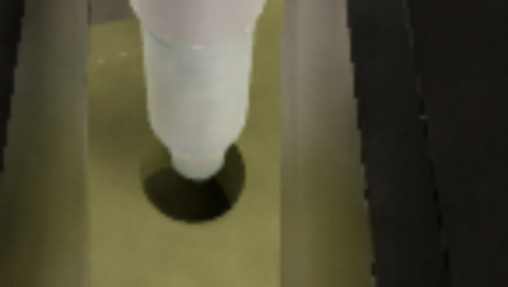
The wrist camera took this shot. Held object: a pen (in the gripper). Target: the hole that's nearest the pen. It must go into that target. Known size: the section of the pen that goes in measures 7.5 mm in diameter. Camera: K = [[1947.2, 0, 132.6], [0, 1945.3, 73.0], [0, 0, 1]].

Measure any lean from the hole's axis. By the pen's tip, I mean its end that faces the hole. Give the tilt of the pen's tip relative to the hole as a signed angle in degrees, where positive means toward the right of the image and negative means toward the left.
+6°

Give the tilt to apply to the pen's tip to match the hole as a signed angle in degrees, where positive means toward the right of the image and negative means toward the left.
-6°

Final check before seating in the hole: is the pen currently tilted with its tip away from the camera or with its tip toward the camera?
It is tilted with its tip 4° toward the camera.
